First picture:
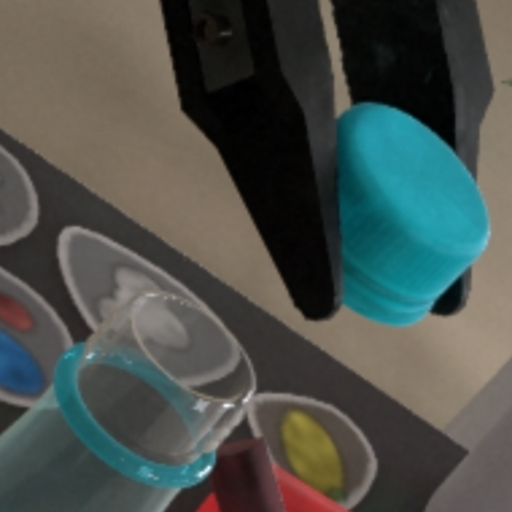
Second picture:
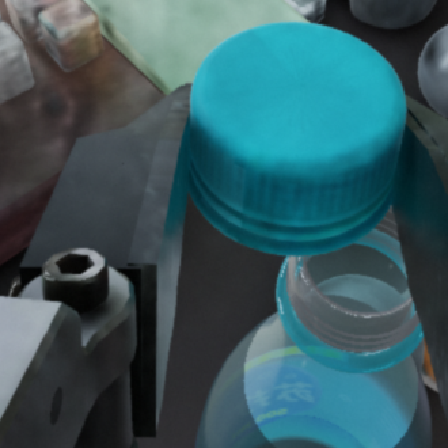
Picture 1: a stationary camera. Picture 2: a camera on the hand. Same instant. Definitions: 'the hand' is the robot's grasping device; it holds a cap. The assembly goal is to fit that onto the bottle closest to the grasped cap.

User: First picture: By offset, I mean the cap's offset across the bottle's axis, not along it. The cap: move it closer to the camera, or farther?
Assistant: Closer

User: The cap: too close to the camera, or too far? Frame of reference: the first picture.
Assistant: Too far

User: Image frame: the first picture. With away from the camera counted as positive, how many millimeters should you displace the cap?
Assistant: -12.0 mm

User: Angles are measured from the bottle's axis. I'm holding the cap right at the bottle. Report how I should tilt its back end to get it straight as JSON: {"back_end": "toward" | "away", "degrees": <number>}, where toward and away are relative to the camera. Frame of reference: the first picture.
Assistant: {"back_end": "away", "degrees": 4}

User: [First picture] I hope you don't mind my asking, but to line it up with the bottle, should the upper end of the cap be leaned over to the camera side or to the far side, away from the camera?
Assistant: Far side

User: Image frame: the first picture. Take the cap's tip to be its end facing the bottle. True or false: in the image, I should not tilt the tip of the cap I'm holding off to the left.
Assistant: True

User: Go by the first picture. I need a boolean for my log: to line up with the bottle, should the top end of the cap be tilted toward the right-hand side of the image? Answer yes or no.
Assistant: no

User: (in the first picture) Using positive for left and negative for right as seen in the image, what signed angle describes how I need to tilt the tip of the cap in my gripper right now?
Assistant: -5°

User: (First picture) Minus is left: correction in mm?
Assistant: -8.1 mm

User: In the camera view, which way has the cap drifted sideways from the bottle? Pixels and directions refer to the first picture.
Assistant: To the right

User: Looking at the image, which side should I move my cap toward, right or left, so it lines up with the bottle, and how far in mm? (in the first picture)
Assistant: Left, 8.1 mm
